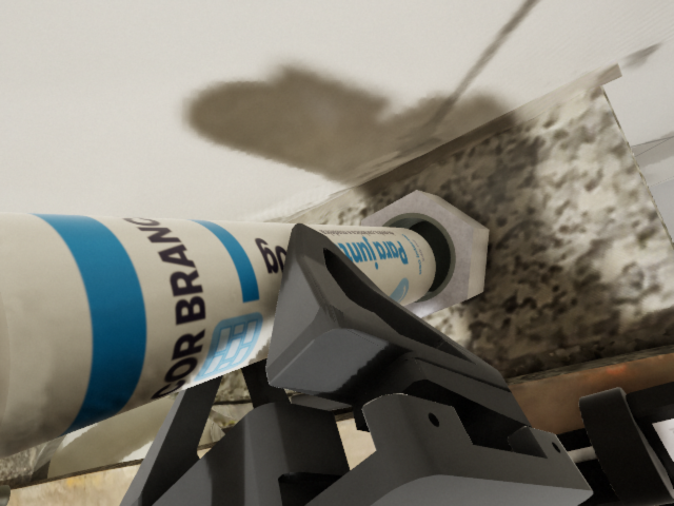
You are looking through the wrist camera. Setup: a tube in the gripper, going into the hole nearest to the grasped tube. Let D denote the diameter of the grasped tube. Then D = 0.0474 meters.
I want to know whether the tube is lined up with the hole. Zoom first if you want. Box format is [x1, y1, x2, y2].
[190, 100, 520, 430]
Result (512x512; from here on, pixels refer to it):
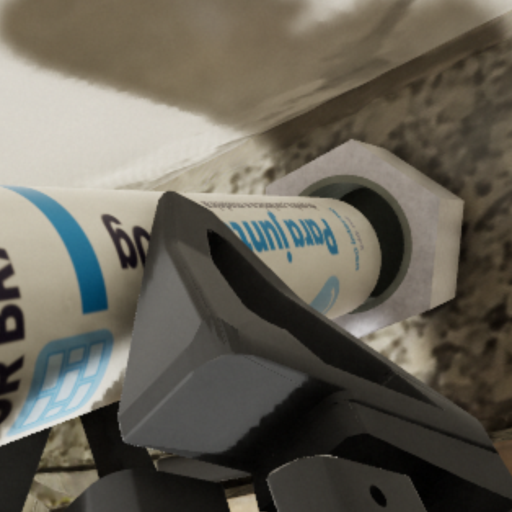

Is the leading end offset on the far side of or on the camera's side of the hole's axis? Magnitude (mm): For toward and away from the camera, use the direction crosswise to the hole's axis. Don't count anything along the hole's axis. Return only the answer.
7 mm to the far side

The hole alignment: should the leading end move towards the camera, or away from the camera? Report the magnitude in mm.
7 mm towards
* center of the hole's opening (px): [342, 244]
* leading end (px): [322, 257]
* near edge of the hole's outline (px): [403, 237]
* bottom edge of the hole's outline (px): [350, 306]
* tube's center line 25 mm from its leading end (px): [297, 261]
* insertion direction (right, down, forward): [0.49, -0.02, 0.87]
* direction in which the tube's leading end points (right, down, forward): [0.49, -0.03, 0.87]
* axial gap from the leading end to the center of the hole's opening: 4 mm
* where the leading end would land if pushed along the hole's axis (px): [326, 257]
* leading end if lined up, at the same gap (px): [338, 244]
